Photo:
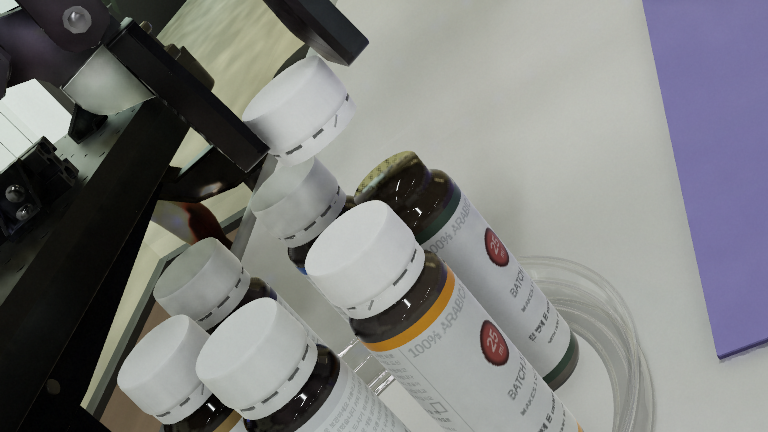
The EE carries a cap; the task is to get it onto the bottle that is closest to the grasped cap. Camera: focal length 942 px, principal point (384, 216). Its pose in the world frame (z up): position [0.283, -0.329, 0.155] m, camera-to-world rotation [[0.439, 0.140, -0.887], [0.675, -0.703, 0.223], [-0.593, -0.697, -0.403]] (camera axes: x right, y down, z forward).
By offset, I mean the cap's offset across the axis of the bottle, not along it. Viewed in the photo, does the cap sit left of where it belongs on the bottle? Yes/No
Yes

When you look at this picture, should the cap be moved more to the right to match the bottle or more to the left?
right

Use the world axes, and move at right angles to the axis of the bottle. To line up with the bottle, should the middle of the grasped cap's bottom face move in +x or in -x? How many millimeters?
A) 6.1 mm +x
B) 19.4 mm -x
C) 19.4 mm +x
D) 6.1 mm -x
D

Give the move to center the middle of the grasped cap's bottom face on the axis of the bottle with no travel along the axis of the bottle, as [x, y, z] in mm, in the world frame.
[-6.1, 6.9, 0.0]

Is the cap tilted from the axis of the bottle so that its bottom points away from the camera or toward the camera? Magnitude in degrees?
1° toward

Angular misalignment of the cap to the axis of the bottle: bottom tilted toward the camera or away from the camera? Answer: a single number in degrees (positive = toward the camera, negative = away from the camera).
1

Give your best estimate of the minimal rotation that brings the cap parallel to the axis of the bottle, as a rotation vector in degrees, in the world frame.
[0, 1, 0]

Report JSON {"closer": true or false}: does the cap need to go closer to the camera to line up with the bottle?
{"closer": false}

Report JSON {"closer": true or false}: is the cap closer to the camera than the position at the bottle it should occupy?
{"closer": true}
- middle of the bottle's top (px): (384, 177)
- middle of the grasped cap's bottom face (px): (319, 134)
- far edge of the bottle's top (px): (375, 167)
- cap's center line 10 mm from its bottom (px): (289, 99)
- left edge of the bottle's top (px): (354, 203)
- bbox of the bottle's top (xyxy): [353, 150, 417, 205]
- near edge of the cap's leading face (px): (327, 145)
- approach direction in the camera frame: [0.59, 0.70, 0.40]
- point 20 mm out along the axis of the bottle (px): (331, 114)
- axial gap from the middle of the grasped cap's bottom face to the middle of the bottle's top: 20.7 mm
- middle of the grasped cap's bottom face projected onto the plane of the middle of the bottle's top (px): (376, 201)
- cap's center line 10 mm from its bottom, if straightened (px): (289, 99)
